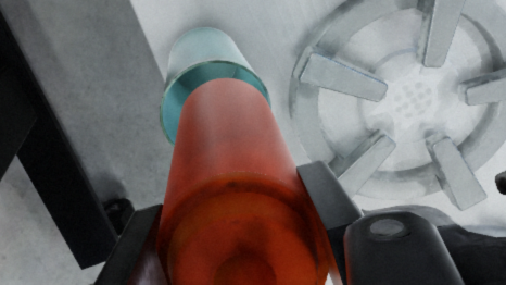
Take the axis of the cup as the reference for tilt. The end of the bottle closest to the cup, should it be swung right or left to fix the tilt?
It should be swung left.

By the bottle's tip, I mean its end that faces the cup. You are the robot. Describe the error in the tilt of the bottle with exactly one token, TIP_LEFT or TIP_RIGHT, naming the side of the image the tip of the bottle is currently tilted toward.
TIP_RIGHT

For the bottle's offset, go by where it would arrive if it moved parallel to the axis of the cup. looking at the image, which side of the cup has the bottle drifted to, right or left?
right

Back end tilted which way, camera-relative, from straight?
Toward the camera.

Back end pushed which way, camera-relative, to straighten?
Away from the camera.

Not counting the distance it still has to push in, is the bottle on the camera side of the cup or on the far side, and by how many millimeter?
On the camera side, 7.5 mm.

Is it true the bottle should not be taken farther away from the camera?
No
